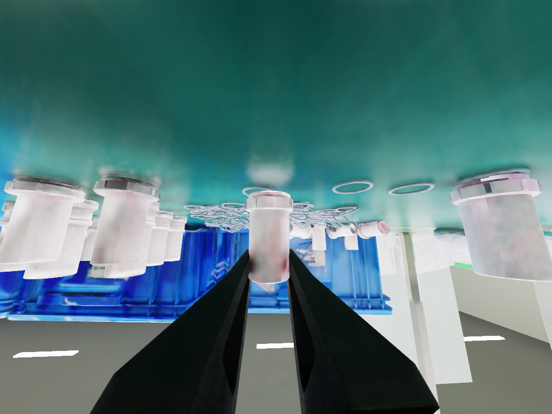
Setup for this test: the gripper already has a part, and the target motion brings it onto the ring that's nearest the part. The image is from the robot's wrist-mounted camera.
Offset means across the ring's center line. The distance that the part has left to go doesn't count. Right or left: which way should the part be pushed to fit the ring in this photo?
It should be pushed to the left.

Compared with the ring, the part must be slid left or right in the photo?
Left

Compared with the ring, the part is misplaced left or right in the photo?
Right

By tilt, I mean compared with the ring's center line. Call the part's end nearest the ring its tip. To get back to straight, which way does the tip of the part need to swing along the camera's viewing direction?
Away from the camera

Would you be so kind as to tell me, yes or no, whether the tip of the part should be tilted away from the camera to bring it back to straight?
Yes

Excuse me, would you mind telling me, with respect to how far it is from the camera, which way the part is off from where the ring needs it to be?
Too near the camera
